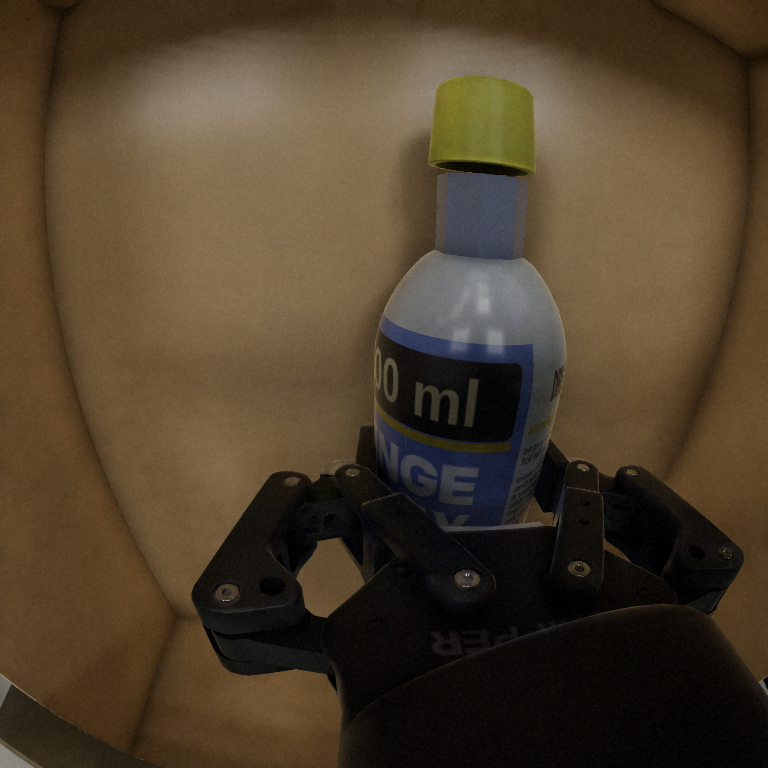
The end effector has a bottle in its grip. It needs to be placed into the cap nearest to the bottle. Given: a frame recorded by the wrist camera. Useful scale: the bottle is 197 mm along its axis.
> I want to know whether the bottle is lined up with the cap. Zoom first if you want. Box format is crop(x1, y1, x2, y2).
crop(300, 80, 710, 490)
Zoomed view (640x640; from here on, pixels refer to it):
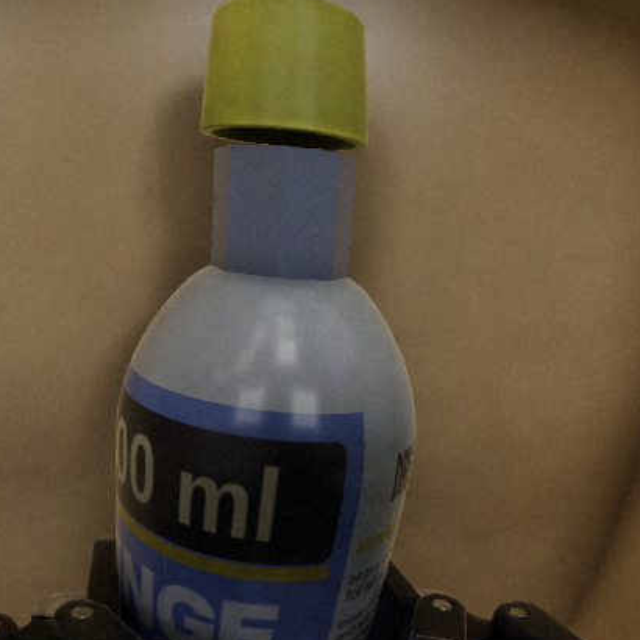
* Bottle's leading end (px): [285, 152]
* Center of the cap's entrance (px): [283, 138]
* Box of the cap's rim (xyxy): [210, 127, 356, 149]
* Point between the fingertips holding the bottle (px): [232, 562]
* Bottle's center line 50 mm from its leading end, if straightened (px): [264, 388]
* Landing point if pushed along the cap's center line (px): [285, 138]
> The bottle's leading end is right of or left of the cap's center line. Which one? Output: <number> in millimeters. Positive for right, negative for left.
0.5
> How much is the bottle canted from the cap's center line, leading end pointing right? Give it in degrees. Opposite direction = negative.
-1
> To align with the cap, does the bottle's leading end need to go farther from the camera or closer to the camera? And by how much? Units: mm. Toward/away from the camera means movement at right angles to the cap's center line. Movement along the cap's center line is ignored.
Hard to tell from this view: probably between 1.0 mm closer and 11.0 mm farther. I'd look again from closer, or from another side.
